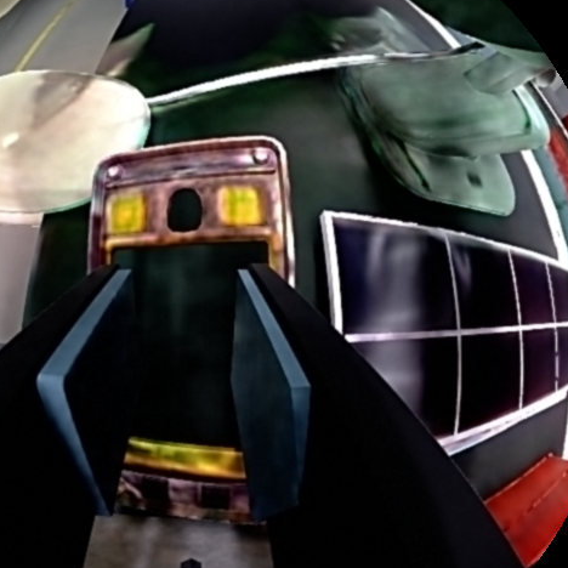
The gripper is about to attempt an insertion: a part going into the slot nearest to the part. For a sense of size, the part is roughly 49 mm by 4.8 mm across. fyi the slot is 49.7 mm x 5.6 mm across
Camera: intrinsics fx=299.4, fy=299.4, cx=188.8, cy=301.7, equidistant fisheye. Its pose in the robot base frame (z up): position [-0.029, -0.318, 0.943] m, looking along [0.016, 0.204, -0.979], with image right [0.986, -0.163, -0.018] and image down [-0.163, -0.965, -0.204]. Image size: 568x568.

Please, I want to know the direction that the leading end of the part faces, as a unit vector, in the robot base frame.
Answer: [-0.16, -0.97, -0.19]
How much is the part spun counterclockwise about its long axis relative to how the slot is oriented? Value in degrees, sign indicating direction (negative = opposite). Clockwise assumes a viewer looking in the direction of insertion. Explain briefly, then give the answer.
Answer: Across its leading end, its midline runs from [109, 497] to [269, 520]
Matched to the slot, that would run from [102, 506] to [267, 509]
So it's rolled about 13° clockwise
=> -13
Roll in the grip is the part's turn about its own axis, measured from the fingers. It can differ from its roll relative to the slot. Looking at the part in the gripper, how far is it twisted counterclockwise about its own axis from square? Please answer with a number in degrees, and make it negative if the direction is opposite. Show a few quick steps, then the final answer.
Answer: Across its leading end, its midline runs from [109, 497] to [269, 520]
Square in the fingers, that would run from [102, 506] to [267, 509]
So it's rolled about 13° clockwise
=> -13
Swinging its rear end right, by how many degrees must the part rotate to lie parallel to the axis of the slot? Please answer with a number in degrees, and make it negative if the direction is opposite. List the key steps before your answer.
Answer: Leading end at [184, 512]
50 mm back along its center line: [183, 331]
If it were straight, that would be at [180, 335]
The difference has a component of 3.3 px right
At about 4.63 px/mm, that's 3.3 / 4.63 = 0.7 mm
Its rear end leans asin(0.7 / 50) = 1° that way, so its leading end points left
=> -1
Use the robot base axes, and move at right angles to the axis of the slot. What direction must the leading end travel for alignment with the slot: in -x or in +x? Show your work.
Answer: Move right ≈ 1.9 mm, along [0.99, -0.15, -0.03]
Move away from the camera ≈ 3.0 mm, along [0.02, 0.31, -0.95]
x: 1.9 × 0.99 + 3.0 × 0.02 = 1.9 mm
=> +x
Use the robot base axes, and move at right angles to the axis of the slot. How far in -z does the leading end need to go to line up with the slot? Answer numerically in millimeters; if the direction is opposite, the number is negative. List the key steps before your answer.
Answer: Move right ≈ 1.9 mm, along [0.99, -0.15, -0.03]
Move away from the camera ≈ 3.0 mm, along [0.02, 0.31, -0.95]
z: 1.9 × -0.03 + 3.0 × -0.95 = -2.9 mm
=> 2.9
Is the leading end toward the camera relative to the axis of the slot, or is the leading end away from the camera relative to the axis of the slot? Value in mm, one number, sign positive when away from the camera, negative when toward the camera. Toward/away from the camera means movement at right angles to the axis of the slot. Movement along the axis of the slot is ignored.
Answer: -3.0
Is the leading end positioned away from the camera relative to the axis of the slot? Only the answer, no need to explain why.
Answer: no
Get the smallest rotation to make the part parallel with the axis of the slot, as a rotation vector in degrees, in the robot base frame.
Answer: [7, -1, 1]
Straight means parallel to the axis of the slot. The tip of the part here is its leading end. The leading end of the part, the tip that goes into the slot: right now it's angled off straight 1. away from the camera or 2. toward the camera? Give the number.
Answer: 2
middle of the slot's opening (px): [191, 511]
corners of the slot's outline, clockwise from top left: [108, 499], [276, 499], [280, 512], [103, 512]
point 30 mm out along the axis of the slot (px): [190, 424]
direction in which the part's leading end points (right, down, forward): [0.00, 1.00, -0.01]
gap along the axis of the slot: 2.6 mm
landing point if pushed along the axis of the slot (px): [184, 518]
